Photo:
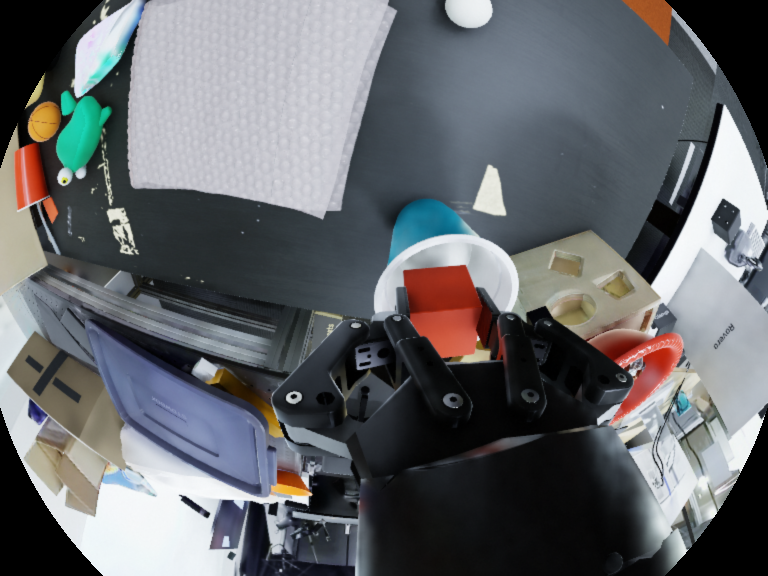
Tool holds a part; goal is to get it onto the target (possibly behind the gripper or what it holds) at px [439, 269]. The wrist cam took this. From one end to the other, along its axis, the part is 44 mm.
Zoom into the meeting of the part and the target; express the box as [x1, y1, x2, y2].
[370, 220, 490, 340]
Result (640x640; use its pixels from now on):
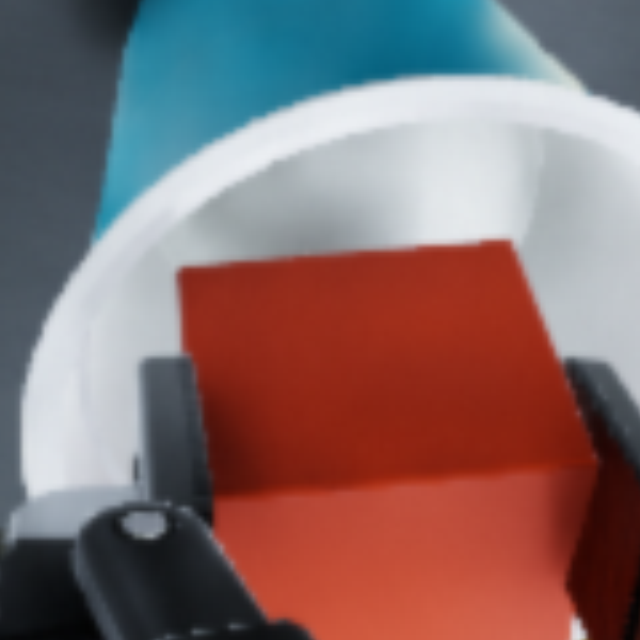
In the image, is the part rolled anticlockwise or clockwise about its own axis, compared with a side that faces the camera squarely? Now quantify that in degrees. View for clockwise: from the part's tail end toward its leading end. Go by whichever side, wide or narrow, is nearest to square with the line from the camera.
Clockwise, 9°
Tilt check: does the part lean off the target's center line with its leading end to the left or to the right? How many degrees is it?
Right, 1°
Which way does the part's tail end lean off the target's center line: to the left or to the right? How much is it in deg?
Left, 1°
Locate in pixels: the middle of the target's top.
[373, 262]
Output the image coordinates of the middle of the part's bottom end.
[347, 382]
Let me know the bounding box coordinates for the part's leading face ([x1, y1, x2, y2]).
[174, 234, 512, 512]
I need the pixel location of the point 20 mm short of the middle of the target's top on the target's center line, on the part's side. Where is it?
[397, 342]
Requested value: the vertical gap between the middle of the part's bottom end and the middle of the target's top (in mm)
24 mm
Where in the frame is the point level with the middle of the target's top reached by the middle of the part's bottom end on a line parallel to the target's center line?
[322, 283]
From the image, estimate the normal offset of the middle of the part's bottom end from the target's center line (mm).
8 mm
